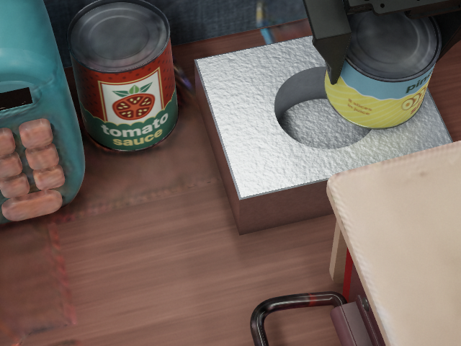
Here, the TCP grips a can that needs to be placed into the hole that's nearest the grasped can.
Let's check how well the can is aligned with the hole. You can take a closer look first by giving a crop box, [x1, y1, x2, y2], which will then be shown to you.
[181, 0, 461, 280]
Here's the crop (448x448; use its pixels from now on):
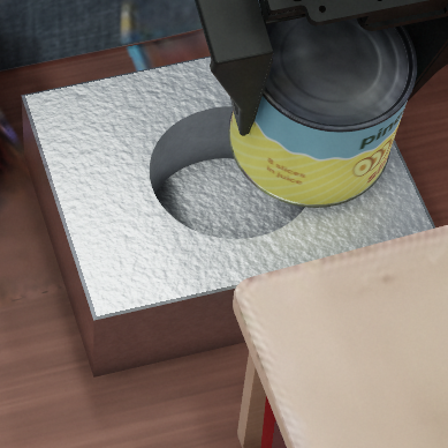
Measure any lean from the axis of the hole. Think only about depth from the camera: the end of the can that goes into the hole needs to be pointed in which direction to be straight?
Toward the camera
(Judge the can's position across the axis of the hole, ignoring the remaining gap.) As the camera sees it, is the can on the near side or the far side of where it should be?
the far side
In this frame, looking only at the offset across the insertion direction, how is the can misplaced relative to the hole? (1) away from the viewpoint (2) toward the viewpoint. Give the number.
1
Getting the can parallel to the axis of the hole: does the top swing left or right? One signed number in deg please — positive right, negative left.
-3.2
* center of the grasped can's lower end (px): [309, 137]
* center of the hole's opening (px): [231, 170]
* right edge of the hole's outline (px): [315, 181]
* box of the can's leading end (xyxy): [228, 69, 390, 207]
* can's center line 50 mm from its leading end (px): [328, 65]
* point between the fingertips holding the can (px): [317, 105]
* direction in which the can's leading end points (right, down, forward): [-0.03, 0.46, 0.89]
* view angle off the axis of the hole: 38.1°
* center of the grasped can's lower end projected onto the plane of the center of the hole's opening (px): [308, 145]
